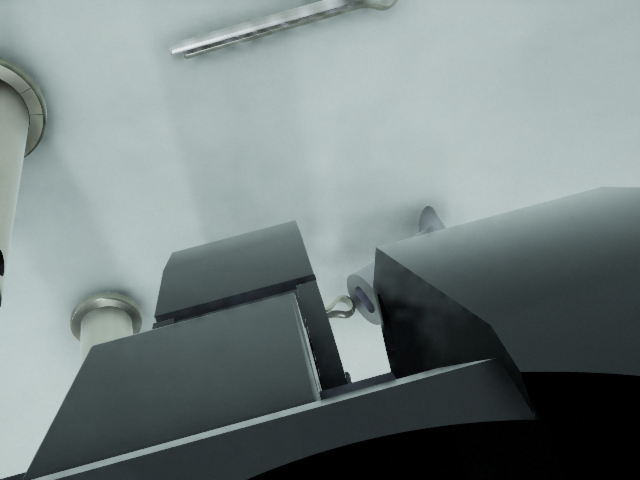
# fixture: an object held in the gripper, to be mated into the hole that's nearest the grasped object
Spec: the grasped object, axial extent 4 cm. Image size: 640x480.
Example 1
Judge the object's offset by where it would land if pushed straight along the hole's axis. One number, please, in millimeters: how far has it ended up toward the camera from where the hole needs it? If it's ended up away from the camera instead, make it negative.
-7 mm

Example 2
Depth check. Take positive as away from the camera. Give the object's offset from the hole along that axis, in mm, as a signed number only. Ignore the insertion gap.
+7

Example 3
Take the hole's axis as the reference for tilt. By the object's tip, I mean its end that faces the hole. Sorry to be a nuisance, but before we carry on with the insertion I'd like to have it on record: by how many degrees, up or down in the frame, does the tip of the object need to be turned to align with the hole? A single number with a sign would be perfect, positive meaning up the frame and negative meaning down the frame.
+10.5°

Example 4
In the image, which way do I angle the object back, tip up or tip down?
Tip up

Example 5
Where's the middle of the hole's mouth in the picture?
(364, 299)

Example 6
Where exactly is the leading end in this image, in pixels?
(354, 302)

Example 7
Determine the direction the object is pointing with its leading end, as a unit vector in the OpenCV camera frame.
[0.87, -0.28, 0.39]

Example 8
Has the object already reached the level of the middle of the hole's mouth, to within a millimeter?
Yes

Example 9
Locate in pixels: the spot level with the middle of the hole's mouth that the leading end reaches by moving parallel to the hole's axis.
(354, 302)

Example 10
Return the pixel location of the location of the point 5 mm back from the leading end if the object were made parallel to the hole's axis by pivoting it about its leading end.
(339, 311)
